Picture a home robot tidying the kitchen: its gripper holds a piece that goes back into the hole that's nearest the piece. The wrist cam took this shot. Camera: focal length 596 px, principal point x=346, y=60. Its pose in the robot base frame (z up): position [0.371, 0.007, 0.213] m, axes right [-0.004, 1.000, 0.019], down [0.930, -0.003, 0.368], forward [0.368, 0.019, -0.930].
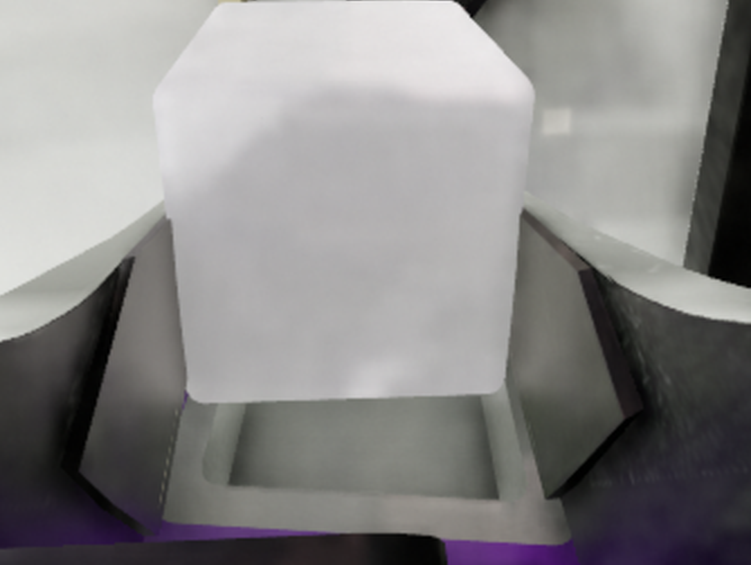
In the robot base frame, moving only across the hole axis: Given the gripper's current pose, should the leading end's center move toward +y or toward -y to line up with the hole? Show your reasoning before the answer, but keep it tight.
Move to the right ≈ 6.3 mm, along [0.00, 1.00, 0.04]
Move further from the camera ≈ -5.7 mm, along [0.00, 0.04, -1.00]
y: 6.3 × 1.0 + -5.7 × 0.04 = 6.1 mm
So: +y

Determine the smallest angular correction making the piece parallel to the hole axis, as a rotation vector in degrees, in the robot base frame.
[0, 3, 0]

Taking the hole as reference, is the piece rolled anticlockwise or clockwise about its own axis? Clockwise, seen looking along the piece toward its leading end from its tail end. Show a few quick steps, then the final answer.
Across its leading end, its midline runs from x=216, y=301 to x=467, y=294
Matched to the hole, that would run from x=218, y=293 to x=469, y=301
So it's rolled about 5° anticlockwise
So: anticlockwise

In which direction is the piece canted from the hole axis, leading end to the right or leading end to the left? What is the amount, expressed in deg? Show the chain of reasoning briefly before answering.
Leading end at x=342, y=297
50 mm back along its center line: x=341, y=126
If it were straight, that would be at x=342, y=131
The difference has a component of 1.7 px to the left
At about 4.2 px/mm, that's 1.7 / 4.2 = 0.4 mm
Its tail end leans asin(0.4 / 50) = 0° that way
So: 0 degrees

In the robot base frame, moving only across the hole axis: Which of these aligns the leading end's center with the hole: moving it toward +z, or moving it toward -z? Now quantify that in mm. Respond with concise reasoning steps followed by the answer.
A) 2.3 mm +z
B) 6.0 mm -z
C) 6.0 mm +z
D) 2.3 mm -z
Move to the right ≈ 6.3 mm, along [0.00, 1.00, 0.04]
Move further from the camera ≈ -5.7 mm, along [0.00, 0.04, -1.00]
z: 6.3 × 0.04 + -5.7 × -1.0 = 6.0 mm
So: C

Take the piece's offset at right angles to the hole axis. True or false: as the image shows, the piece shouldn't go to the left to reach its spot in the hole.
True

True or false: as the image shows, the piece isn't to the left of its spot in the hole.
False

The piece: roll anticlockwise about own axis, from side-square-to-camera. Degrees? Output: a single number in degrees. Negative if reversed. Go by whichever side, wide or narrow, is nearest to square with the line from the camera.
1

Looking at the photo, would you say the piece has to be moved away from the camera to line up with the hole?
No

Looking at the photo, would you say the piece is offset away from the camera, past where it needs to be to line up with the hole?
Yes

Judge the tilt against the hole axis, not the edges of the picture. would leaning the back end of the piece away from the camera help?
no

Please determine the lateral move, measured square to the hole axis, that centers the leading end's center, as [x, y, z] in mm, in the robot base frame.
[0.0, 6.0, 5.9]

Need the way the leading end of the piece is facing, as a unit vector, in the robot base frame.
[1.00, 0.01, 0.05]

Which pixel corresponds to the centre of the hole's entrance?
x=365, y=356

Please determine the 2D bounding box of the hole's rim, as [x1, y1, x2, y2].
[196, 261, 532, 502]

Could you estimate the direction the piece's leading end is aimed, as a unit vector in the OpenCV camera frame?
[0.00, 0.95, 0.32]

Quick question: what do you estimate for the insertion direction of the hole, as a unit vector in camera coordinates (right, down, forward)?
[0.00, 0.93, 0.37]

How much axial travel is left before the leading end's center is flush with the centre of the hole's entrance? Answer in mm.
14.5 mm

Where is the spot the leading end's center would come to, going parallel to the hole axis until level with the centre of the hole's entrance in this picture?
x=342, y=338
